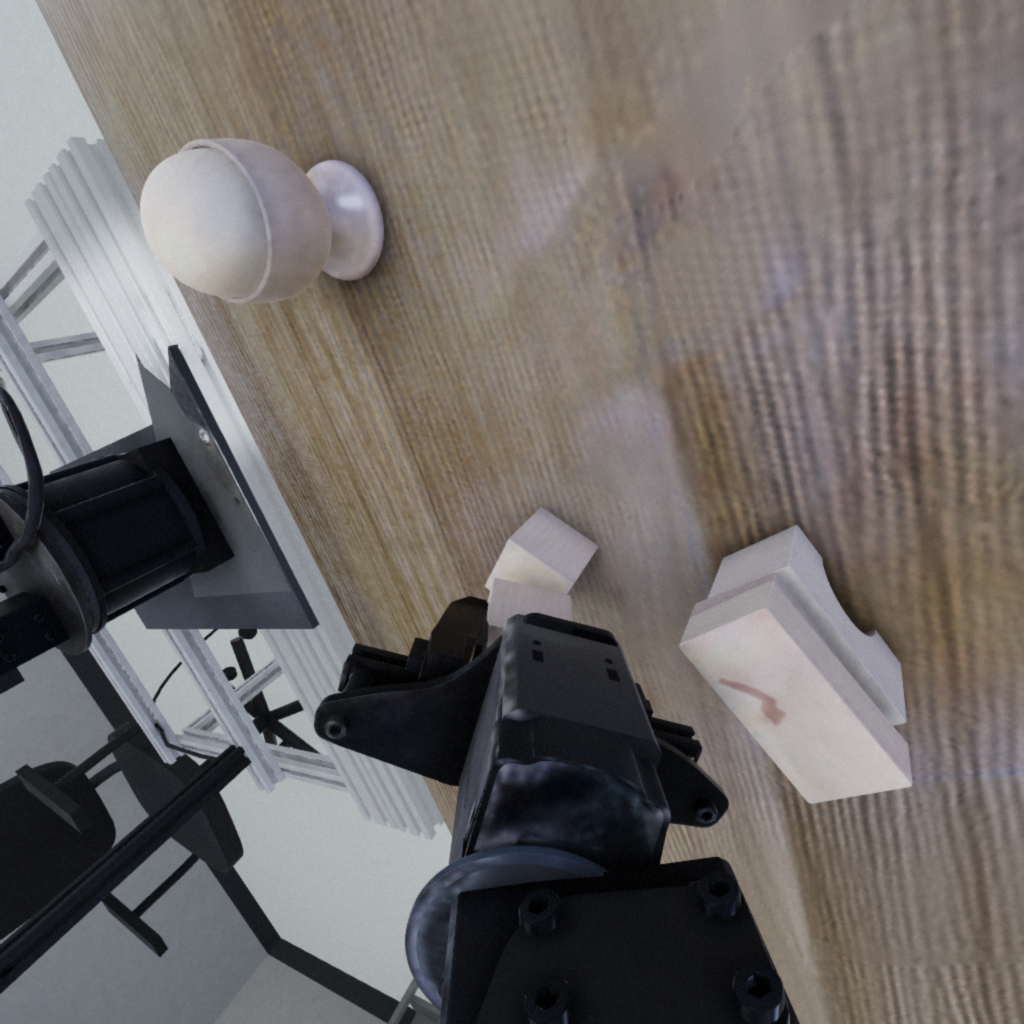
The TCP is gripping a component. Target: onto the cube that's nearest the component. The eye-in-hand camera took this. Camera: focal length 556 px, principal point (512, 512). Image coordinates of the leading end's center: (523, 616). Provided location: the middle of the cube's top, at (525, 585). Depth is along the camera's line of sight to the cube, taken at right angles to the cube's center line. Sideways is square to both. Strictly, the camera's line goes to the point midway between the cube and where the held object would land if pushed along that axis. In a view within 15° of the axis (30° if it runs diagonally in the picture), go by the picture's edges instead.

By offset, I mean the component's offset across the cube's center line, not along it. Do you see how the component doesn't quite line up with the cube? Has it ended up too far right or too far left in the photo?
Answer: It's ended up too far right.
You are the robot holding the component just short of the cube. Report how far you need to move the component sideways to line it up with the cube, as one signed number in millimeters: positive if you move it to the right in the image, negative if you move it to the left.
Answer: -7.0 mm
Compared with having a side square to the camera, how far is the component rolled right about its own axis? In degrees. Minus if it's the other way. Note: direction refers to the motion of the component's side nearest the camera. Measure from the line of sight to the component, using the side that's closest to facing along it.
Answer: 11
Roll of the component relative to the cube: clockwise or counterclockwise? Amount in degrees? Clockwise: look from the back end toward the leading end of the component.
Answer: counterclockwise, 11°
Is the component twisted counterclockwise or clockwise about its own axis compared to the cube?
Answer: counterclockwise
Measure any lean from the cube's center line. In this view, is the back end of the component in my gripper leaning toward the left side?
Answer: No
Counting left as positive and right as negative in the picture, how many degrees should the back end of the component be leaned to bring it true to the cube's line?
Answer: 20°
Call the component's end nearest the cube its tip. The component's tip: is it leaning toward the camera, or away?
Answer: away
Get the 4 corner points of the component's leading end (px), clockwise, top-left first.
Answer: (494, 575), (571, 594), (550, 654), (477, 637)
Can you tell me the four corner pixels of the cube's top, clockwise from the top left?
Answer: (508, 538), (572, 583), (541, 629), (483, 586)
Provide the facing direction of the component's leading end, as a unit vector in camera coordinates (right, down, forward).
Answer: [0.06, -0.44, 0.90]
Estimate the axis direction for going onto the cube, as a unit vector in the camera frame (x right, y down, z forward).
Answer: [0.47, -0.42, 0.77]
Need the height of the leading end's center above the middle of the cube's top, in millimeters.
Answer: 14.8 mm
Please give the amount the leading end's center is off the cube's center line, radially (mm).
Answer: 7.1 mm
